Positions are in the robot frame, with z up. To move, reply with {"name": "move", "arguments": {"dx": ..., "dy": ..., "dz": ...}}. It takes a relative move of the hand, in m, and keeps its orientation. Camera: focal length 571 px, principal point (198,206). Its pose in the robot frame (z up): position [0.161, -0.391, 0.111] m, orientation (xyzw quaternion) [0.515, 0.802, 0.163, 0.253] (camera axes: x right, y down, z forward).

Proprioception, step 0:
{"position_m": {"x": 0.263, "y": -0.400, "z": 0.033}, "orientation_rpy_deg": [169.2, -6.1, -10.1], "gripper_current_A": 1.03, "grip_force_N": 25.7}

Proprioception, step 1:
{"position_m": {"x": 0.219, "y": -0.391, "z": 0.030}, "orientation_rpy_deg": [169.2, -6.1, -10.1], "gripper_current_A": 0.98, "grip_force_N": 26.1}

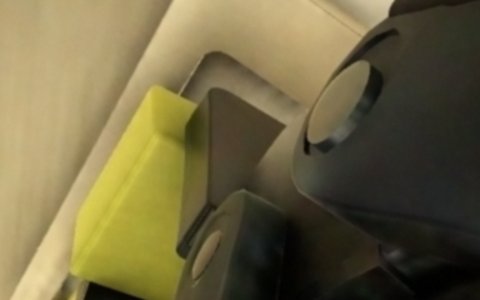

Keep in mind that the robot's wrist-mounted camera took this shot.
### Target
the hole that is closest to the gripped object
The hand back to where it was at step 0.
{"name": "move", "arguments": {"dx": 0.044, "dy": -0.009, "dz": 0.003}}
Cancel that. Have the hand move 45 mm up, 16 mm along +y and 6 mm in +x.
{"name": "move", "arguments": {"dx": 0.006, "dy": 0.016, "dz": 0.045}}
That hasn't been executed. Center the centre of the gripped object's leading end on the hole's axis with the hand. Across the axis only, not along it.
{"name": "move", "arguments": {"dx": -0.003, "dy": 0.008, "dz": 0.000}}
